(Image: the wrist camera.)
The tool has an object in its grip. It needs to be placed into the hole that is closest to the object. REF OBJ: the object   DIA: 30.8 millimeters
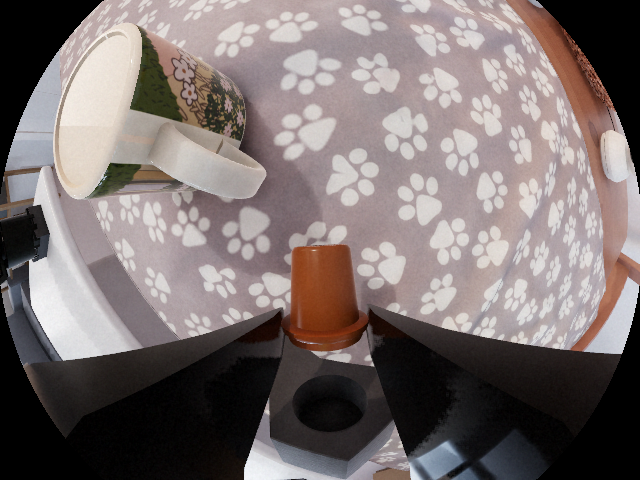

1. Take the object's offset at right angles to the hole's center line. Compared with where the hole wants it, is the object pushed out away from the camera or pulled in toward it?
Pushed out

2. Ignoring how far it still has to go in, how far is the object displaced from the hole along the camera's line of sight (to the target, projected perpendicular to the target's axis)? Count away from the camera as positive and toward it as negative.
+5.1 mm

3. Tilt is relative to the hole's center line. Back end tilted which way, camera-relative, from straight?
Away from the camera.
